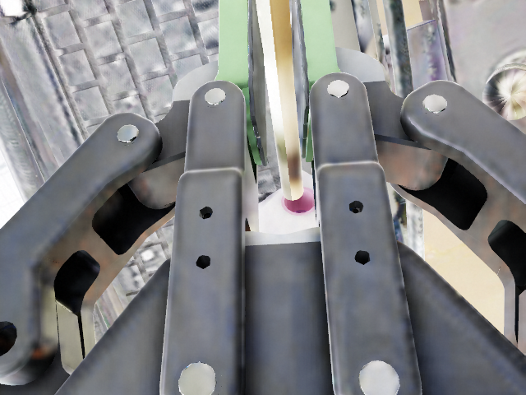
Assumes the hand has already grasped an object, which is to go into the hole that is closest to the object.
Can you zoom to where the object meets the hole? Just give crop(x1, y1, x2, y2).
crop(220, 110, 350, 240)
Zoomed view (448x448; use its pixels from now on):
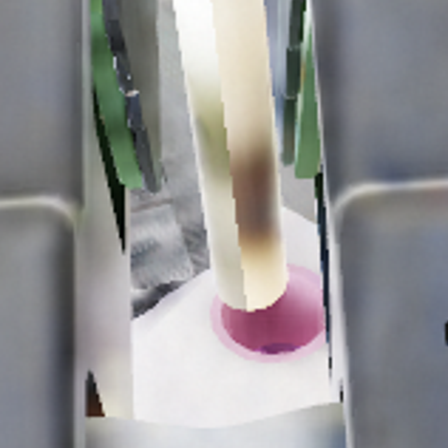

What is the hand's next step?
Swing the object's rear end 4 deg to the far side, pivoting on its leading end. Move the object 0.0025 m right. Then slide it straight in.
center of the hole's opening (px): (274, 311)
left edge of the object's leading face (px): (213, 284)
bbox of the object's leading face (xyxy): [213, 251, 288, 311]
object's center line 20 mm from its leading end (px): (239, 173)
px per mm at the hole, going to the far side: 6.3
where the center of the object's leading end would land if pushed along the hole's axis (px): (254, 312)
